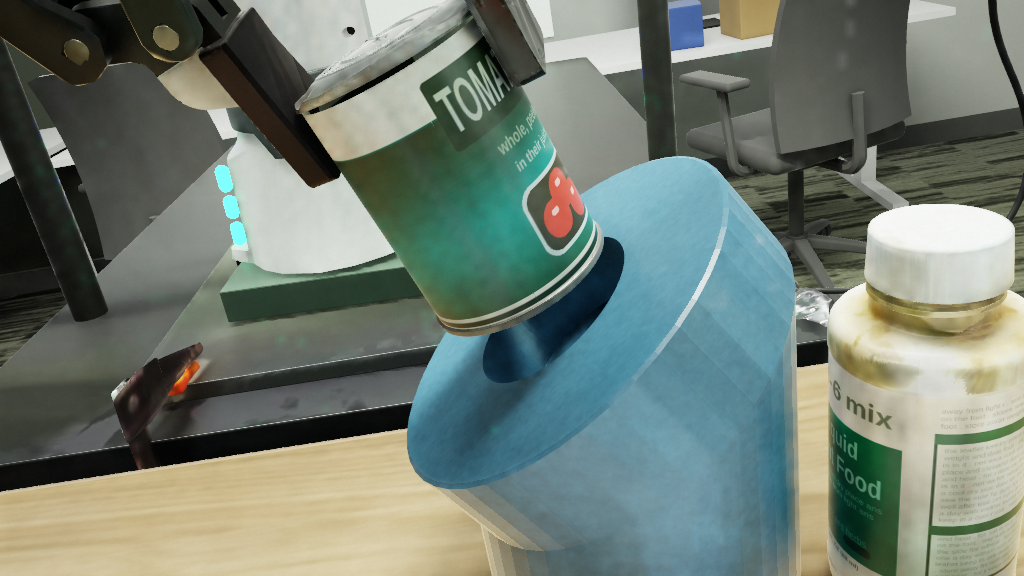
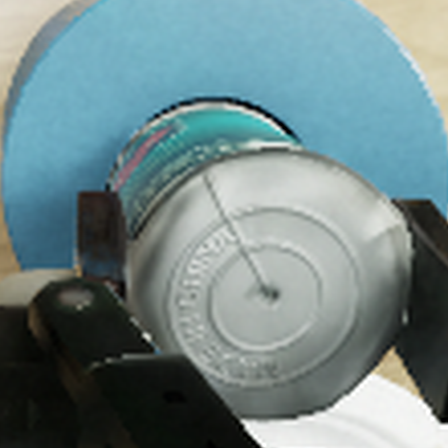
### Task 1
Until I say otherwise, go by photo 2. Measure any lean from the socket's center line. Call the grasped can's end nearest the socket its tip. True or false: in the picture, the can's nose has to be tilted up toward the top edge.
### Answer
True
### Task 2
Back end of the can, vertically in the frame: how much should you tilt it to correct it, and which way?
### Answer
2°, down
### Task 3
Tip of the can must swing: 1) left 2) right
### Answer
2
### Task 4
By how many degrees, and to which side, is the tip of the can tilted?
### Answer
15° to the left
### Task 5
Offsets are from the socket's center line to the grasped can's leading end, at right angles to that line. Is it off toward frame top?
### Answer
Yes
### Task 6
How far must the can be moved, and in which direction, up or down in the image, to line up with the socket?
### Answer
0.8 mm down
